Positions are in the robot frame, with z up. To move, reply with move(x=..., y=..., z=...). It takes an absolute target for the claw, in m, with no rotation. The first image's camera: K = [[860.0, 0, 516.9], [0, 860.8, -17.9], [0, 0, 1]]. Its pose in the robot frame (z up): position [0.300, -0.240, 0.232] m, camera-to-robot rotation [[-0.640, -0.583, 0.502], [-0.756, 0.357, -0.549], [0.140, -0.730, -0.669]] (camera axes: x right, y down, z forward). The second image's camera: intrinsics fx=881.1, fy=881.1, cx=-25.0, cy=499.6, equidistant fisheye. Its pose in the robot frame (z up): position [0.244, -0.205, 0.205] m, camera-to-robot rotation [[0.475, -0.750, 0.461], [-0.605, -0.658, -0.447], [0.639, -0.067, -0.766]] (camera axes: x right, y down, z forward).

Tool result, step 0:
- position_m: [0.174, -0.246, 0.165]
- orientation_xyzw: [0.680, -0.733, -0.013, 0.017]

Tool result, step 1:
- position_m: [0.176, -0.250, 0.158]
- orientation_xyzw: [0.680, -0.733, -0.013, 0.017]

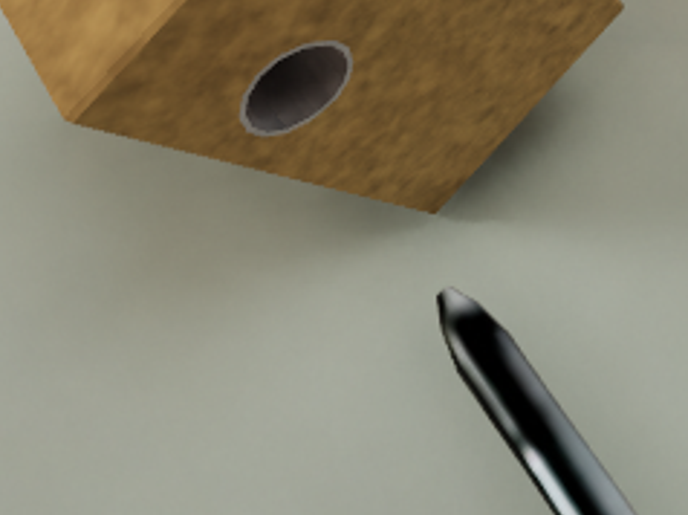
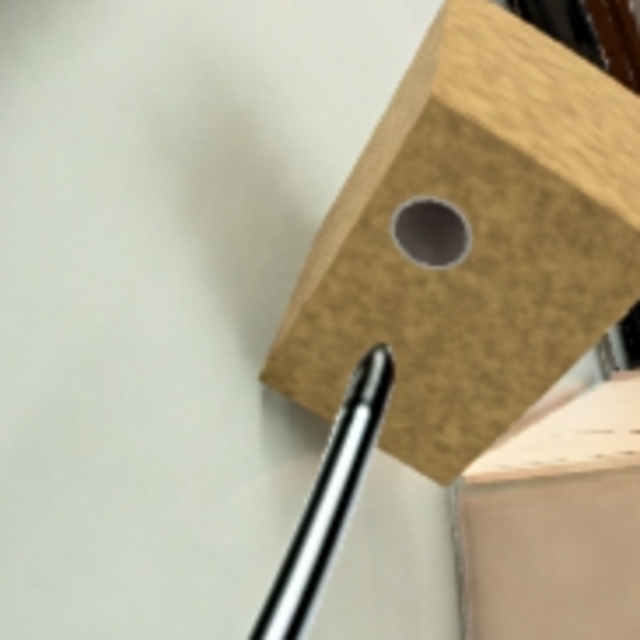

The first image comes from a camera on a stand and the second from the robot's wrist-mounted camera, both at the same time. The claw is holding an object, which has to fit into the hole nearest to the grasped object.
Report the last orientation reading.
[0.680, -0.733, -0.013, 0.017]
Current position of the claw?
[0.176, -0.250, 0.158]
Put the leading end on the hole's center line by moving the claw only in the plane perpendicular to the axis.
move(x=0.176, y=-0.250, z=0.161)
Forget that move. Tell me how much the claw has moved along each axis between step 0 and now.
[0.002, -0.004, -0.007]
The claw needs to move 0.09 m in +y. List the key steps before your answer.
Now at [0.176, -0.250, 0.158]
Move by [0.000, 0.090, 0.000]
x: 0.176 + 0.000 = 0.176
y: -0.250 + 0.090 = -0.160
z: 0.158 + 0.000 = 0.158
Final answer: move(x=0.176, y=-0.160, z=0.158)
